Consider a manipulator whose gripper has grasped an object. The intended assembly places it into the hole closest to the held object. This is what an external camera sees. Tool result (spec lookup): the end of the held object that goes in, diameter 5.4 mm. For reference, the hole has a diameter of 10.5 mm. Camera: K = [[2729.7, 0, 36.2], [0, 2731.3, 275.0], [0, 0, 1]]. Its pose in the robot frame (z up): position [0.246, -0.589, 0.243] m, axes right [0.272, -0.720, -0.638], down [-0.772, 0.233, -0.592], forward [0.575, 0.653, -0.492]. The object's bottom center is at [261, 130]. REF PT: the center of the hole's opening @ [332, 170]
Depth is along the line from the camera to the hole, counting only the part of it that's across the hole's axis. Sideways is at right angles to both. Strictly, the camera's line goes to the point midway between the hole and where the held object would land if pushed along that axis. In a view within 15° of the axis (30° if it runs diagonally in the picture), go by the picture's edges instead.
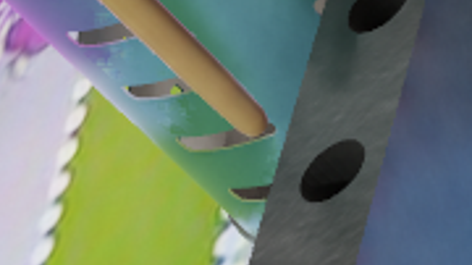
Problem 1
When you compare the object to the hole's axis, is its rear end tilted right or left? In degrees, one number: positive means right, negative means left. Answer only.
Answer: -1

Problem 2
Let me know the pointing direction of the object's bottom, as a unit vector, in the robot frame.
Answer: [-0.03, -0.05, -1.00]

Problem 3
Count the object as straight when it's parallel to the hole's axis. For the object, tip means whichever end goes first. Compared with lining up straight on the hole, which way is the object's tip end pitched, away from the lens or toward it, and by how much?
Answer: Toward the lens, 3°

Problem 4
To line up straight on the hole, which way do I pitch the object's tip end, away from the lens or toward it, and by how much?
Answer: Away from the lens, 3°

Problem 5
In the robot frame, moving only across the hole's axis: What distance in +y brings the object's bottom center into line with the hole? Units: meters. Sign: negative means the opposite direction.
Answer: -0.0030

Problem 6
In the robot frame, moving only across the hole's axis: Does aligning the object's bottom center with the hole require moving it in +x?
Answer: yes

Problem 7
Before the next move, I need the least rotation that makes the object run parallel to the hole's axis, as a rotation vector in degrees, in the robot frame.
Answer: [3, -2, 0]

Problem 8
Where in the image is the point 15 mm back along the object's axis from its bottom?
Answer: [188, 57]

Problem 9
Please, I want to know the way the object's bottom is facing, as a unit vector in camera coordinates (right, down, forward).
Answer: [0.66, 0.60, 0.44]

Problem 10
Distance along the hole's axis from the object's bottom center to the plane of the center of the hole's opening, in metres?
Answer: 0.0113 m

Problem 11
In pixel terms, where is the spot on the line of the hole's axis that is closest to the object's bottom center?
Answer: [281, 118]

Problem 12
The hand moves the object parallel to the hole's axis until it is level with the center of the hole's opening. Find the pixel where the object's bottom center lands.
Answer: [312, 182]

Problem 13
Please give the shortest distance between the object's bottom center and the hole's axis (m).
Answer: 0.0032 m
